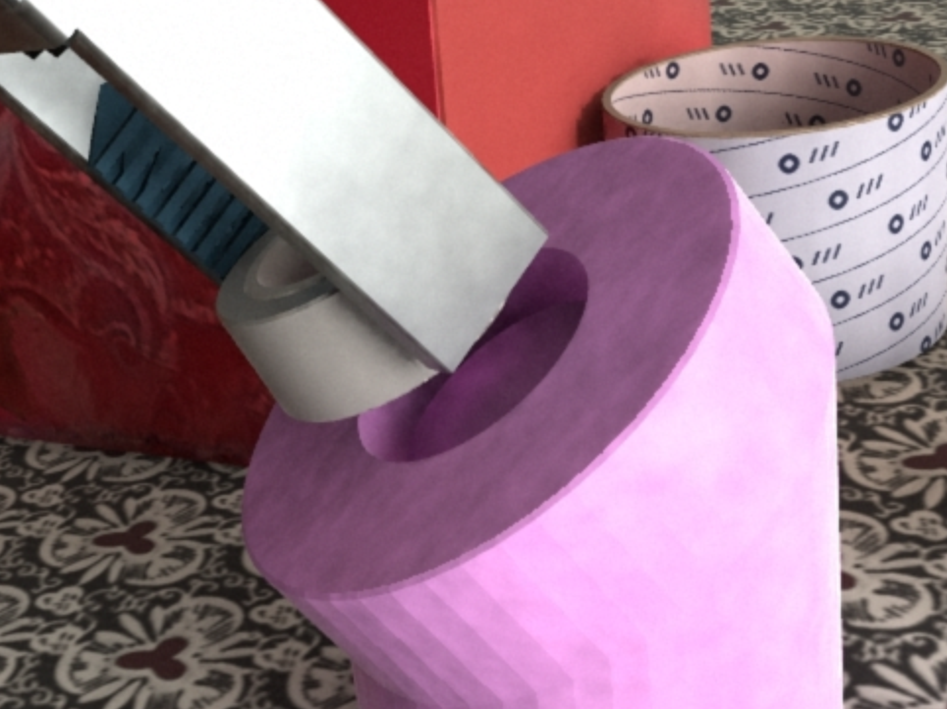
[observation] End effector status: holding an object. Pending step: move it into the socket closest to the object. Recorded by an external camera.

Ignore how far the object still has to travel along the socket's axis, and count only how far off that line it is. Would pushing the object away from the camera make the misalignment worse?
Yes
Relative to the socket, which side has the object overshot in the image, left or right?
Left
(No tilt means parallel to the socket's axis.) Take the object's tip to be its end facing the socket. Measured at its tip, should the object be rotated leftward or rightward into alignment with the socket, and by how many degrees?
Rightward, 8.8°
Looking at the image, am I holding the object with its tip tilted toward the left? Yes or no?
Yes
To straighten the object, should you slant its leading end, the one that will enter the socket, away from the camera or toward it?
away
